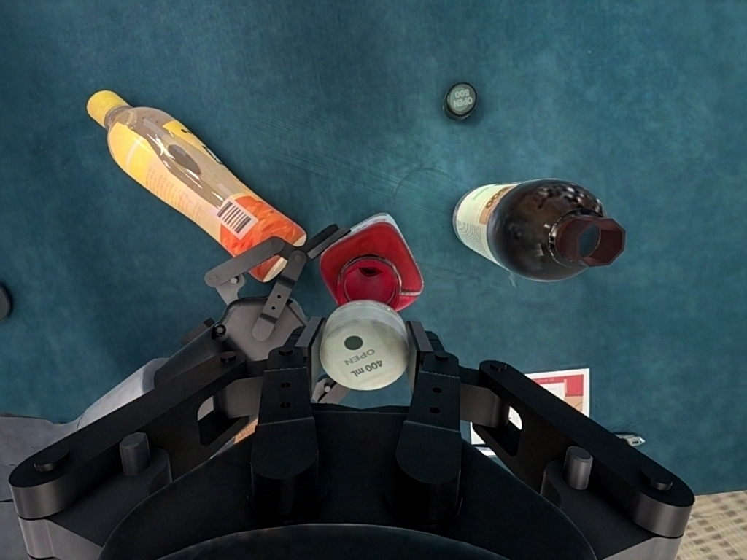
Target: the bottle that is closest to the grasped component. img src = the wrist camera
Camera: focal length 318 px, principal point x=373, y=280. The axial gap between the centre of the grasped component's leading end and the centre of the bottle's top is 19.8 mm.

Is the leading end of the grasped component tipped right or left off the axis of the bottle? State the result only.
Left
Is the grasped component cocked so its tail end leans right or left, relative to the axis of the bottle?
Right
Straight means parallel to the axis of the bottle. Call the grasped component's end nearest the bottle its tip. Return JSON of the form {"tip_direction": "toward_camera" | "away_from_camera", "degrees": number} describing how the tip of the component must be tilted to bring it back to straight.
{"tip_direction": "away_from_camera", "degrees": 12}
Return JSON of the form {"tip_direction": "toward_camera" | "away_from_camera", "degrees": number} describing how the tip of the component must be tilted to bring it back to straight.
{"tip_direction": "away_from_camera", "degrees": 12}
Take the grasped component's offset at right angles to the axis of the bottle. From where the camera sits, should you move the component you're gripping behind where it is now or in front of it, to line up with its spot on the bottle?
In front
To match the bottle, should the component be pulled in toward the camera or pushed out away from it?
Pulled in
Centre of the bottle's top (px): x=368, y=295
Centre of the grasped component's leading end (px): x=365, y=334
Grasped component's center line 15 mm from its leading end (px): x=364, y=354
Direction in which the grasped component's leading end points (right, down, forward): [0.01, -0.44, 0.90]
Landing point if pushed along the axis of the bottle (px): x=367, y=320
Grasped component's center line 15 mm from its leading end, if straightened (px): x=363, y=348
